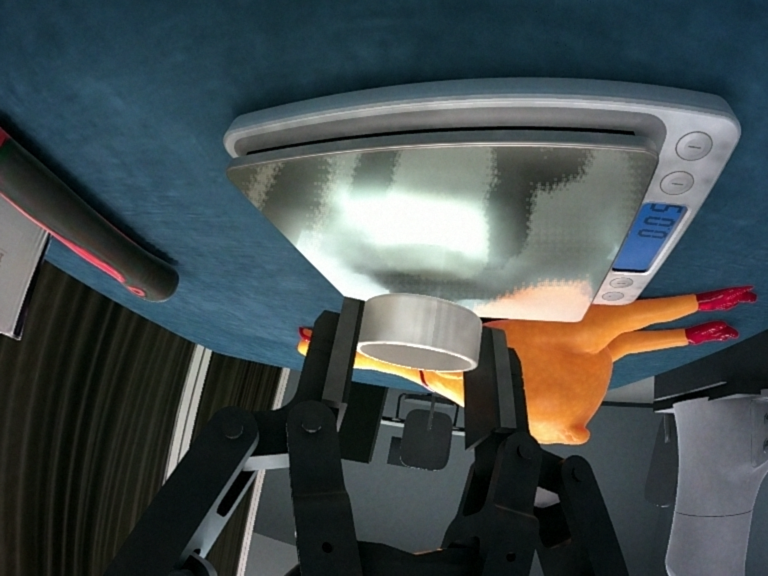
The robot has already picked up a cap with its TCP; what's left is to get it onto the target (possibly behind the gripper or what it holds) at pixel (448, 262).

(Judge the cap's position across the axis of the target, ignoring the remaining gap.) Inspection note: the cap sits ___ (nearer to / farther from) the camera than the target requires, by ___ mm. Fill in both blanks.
Farther from, 19.7 mm

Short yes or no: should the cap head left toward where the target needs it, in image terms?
No
